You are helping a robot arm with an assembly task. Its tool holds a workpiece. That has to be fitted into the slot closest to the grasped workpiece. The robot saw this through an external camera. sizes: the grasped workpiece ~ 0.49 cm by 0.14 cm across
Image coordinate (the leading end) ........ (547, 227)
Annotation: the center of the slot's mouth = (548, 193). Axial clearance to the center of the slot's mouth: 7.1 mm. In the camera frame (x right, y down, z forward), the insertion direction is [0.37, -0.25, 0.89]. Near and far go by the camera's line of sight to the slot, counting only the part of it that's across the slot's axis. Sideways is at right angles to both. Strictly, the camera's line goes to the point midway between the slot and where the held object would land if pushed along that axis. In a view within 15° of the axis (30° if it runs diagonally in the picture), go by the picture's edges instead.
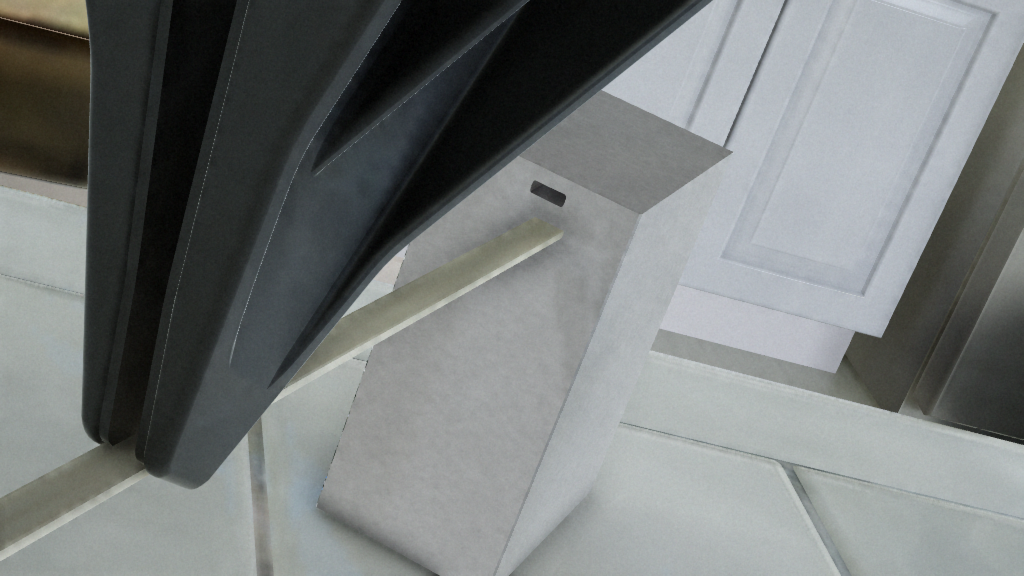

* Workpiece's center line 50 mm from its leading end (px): (395, 311)
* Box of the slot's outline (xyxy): [529, 179, 567, 207]
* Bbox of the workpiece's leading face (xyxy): [530, 216, 564, 239]
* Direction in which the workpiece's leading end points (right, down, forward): [0.37, -0.23, 0.90]
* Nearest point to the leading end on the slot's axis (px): (530, 203)
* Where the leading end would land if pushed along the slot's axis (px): (565, 217)

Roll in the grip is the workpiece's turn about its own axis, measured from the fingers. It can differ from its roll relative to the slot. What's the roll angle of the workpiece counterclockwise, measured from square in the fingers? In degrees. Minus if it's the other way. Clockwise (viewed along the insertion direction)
1

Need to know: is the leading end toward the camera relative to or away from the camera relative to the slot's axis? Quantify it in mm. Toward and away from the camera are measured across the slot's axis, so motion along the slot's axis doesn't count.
Toward, 0.5 mm

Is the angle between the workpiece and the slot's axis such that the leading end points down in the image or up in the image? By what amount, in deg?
Down, 1 deg

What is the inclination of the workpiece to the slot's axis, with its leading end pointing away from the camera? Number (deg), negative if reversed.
1

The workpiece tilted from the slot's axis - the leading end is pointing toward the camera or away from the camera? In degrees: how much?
Away, 1 deg

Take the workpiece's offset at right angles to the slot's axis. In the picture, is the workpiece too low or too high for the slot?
It's too low in the picture.

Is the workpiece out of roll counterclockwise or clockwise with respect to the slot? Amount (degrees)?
Counterclockwise, 1 deg

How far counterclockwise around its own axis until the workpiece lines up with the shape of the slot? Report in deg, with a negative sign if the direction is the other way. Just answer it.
-1
